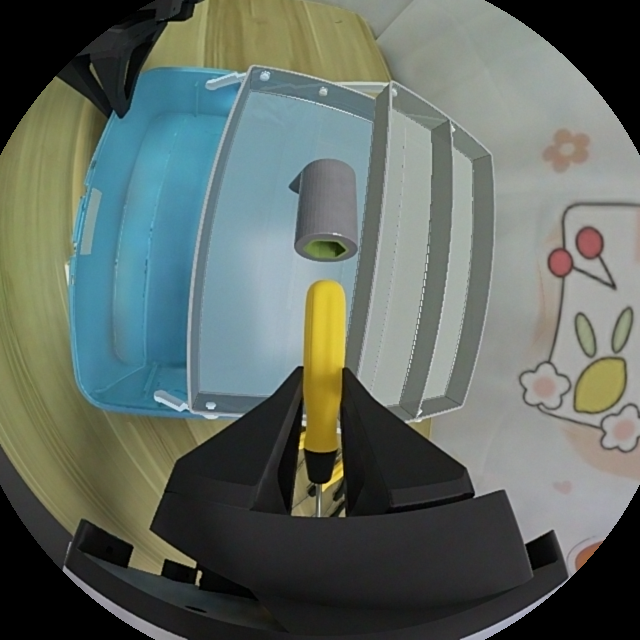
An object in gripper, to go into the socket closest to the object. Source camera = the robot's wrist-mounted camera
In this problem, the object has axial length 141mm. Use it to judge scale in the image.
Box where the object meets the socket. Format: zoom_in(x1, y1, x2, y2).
zoom_in(250, 230, 470, 450)
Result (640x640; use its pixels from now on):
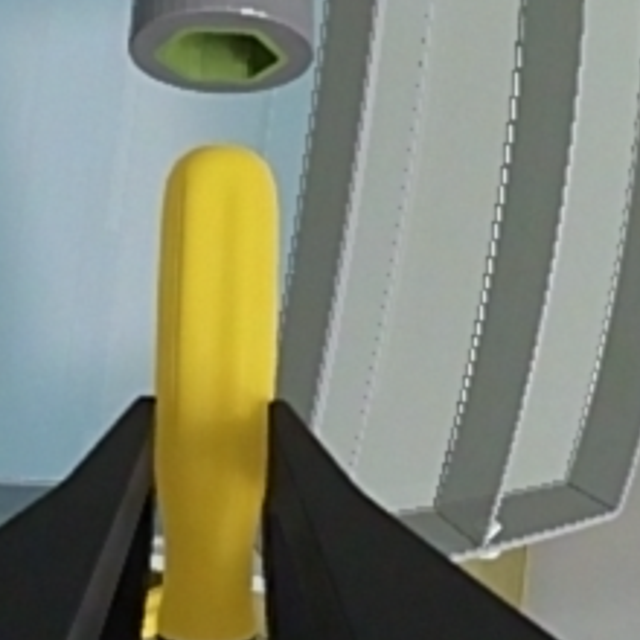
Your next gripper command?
Move the object 1.7 mm to the far side. Then push it straight in.
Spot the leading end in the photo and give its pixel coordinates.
x=220, y=150
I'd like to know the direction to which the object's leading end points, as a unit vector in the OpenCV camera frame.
[0.03, -0.99, 0.15]
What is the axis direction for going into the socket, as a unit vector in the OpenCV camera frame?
[0.04, -0.98, 0.18]
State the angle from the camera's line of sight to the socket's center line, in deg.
63.3°
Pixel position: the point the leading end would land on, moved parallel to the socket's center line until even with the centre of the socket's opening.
x=224, y=52
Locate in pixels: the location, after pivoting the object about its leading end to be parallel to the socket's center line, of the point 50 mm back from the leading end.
x=209, y=467
